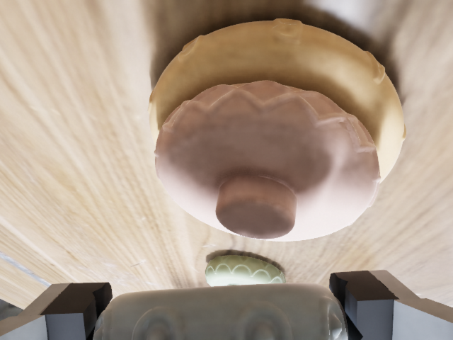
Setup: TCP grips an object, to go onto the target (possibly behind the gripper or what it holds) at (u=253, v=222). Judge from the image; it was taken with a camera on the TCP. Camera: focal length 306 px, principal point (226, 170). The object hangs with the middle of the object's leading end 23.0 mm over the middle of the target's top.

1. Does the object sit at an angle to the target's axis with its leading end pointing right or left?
Left

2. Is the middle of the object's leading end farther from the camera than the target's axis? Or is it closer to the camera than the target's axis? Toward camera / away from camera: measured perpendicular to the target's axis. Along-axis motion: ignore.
Closer

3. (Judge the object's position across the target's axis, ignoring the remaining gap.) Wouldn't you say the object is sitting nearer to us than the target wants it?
Yes

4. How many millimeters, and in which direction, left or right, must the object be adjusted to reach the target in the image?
6.1 mm, right

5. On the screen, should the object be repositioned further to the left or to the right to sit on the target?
It should be repositioned further to the right.

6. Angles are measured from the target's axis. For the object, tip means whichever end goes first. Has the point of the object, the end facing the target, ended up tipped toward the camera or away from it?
Toward the camera

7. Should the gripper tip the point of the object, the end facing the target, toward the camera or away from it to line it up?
Away from it

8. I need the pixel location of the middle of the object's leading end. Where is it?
(220, 288)

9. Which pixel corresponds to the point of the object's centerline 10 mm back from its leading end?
(222, 330)

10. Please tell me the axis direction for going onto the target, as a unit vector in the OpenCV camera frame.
[0.19, -0.78, 0.60]

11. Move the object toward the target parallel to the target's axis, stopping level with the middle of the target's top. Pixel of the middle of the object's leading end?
(235, 214)
